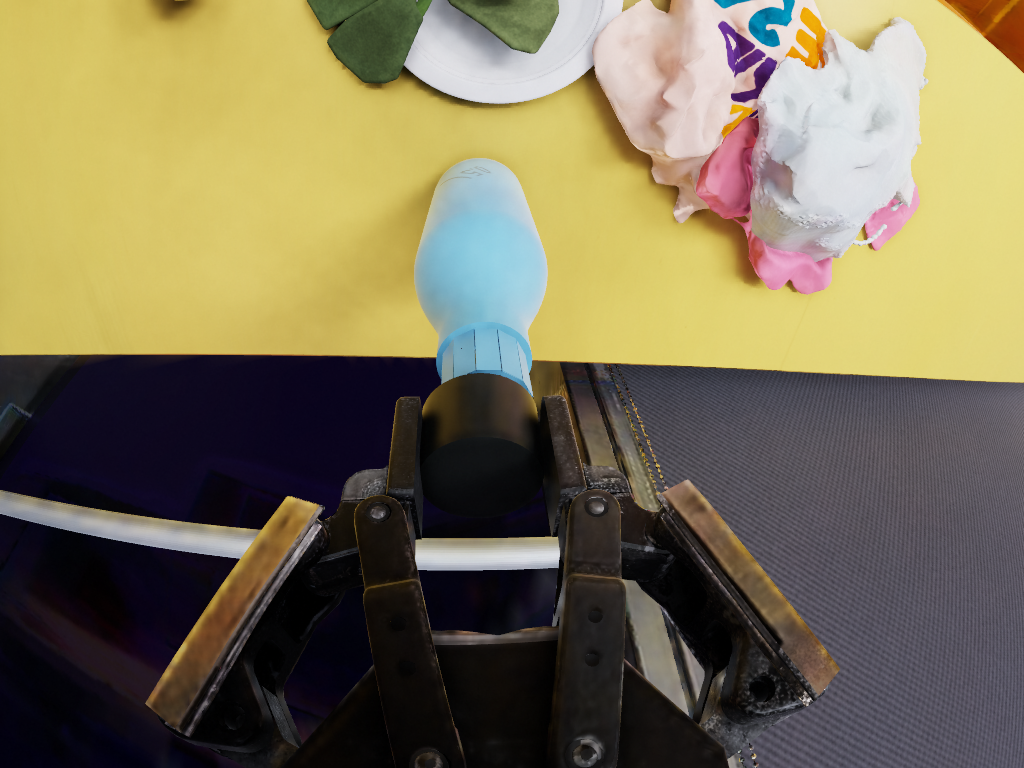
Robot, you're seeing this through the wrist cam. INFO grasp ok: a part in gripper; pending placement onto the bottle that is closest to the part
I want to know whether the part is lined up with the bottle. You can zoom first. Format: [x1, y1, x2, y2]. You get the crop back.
[340, 340, 560, 560]
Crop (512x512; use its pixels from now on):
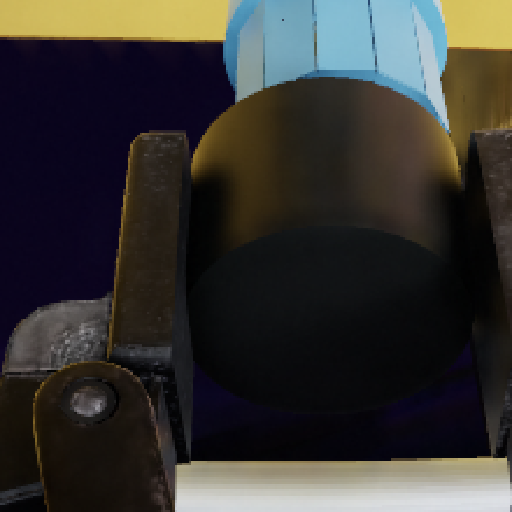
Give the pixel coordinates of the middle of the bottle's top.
[341, 156]
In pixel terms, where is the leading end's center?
[324, 183]
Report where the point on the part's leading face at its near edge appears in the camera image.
[317, 75]
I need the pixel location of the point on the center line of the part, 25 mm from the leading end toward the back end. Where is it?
[330, 319]
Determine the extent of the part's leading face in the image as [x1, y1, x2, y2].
[190, 76, 458, 274]
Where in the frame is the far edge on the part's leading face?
[331, 275]
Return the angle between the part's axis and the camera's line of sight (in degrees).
42 degrees
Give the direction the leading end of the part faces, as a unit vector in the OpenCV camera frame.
[-0.08, -0.62, 0.78]
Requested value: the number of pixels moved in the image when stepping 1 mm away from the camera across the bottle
5.2
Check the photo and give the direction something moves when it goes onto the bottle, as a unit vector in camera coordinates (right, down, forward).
[-0.09, -0.62, 0.78]
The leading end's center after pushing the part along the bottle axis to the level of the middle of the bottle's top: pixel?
[322, 147]
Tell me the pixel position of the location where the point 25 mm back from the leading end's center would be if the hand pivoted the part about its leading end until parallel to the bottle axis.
[332, 319]
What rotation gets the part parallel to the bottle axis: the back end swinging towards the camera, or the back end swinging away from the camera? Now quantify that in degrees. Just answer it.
0 degrees
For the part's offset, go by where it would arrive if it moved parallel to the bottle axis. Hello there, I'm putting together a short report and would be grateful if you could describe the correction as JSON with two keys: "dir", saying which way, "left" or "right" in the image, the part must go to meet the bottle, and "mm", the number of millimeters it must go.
{"dir": "right", "mm": 3}
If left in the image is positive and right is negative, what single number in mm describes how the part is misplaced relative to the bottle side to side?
+3 mm
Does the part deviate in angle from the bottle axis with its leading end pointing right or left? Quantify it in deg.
0 degrees
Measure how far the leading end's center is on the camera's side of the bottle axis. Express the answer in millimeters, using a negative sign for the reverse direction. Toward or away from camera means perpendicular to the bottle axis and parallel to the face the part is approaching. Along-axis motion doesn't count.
+2
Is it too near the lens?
Yes
